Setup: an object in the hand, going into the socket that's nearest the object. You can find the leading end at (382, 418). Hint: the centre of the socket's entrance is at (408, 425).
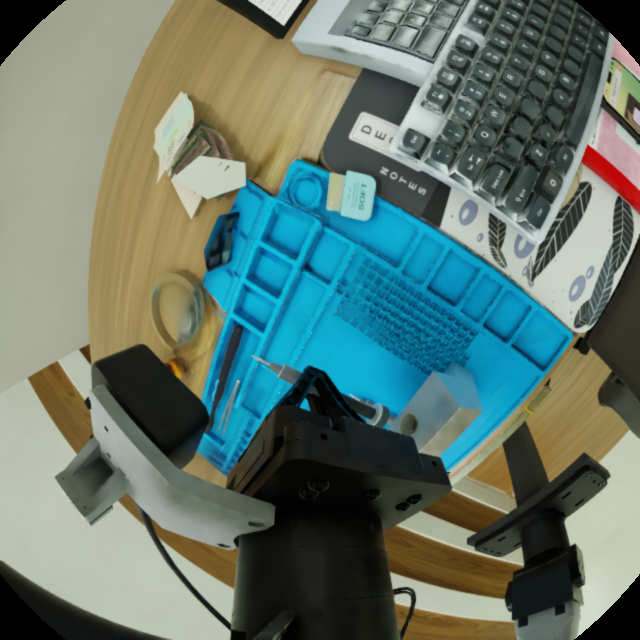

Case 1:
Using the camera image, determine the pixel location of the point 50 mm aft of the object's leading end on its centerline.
(319, 389)

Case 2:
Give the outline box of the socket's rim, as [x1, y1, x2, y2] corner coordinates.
[399, 413, 416, 437]

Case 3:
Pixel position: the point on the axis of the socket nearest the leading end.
(378, 421)

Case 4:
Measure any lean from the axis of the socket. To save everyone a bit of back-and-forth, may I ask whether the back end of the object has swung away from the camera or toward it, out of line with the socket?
Away

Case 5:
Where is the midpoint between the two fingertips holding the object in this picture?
(309, 379)

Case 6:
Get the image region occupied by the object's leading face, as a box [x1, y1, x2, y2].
[375, 407, 390, 429]

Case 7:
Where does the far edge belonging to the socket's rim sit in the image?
(400, 424)

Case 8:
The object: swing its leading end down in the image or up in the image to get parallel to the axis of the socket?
up

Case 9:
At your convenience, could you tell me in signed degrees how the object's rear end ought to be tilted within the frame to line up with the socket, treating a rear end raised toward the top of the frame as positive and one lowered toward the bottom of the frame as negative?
-14°

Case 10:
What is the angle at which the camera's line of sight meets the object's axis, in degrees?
62°

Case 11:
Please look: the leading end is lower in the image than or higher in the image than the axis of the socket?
higher

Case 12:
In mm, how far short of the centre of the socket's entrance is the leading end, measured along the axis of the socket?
29.3 mm

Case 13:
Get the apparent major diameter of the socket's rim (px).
24 px

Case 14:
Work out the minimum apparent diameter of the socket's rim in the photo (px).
17 px

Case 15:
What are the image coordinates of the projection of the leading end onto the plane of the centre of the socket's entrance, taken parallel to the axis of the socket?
(412, 422)

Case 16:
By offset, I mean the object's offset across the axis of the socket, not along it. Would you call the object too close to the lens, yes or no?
Yes

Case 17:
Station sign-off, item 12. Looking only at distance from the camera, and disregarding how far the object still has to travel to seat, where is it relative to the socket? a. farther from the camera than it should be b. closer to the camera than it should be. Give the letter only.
b
